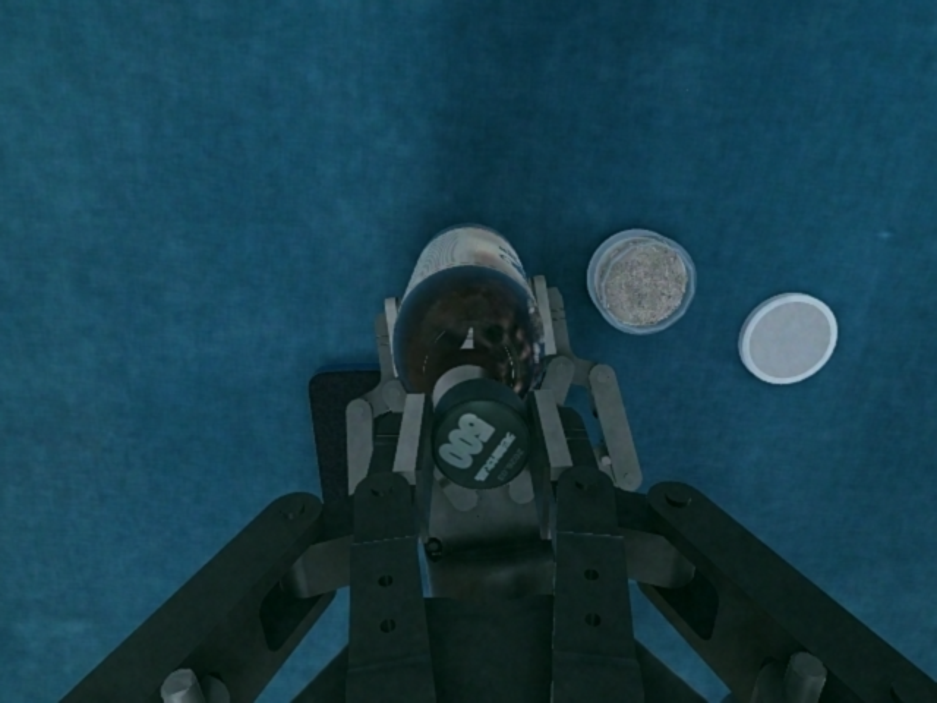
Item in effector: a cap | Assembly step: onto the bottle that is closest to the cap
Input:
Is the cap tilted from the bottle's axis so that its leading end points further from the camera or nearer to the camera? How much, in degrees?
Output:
0 deg
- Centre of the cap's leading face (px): [480, 422]
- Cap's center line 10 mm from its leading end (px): [480, 437]
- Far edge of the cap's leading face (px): [480, 463]
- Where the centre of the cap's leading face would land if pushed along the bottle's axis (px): [478, 391]
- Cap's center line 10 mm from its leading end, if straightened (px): [480, 437]
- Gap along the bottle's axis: 23.2 mm
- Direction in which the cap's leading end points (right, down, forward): [0.00, -0.33, 0.95]
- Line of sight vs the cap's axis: 26 deg
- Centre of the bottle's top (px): [468, 398]
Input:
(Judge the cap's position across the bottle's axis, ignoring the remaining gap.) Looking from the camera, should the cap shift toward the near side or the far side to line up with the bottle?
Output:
Far side
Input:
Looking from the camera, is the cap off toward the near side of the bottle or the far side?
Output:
Near side
